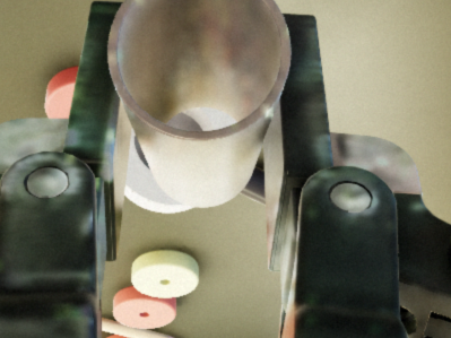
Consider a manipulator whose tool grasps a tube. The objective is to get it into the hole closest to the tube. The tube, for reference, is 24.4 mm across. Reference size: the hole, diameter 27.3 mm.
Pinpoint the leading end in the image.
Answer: (202, 154)
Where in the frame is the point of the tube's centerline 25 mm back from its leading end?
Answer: (201, 135)
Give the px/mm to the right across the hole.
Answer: 2.9
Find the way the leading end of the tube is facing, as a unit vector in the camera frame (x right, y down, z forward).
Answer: [-0.01, 0.14, 0.99]
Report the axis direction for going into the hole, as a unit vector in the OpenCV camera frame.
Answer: [-0.10, 0.11, 0.99]
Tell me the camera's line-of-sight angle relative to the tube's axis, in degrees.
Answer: 9°
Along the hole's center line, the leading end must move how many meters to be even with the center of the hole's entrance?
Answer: Hard to tell when looking along the axis: roughly 0.0760 to 0.1080 m. A side view would settle it.
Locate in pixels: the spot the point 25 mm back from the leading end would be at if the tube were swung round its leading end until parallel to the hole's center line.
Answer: (213, 139)
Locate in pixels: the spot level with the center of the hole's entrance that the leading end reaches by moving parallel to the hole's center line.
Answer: (175, 190)
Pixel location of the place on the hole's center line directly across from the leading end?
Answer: (199, 77)
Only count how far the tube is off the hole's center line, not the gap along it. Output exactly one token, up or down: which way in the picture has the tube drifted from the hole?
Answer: down
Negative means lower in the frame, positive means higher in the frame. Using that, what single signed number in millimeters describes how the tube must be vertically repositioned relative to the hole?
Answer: +17.9 mm
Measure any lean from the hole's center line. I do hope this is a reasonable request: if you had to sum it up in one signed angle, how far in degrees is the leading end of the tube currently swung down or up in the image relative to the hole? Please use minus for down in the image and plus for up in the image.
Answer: -2°
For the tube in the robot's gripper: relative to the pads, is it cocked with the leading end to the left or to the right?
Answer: Right
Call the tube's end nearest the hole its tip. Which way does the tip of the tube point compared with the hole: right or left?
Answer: Right
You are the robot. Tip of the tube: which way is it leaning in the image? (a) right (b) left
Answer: a
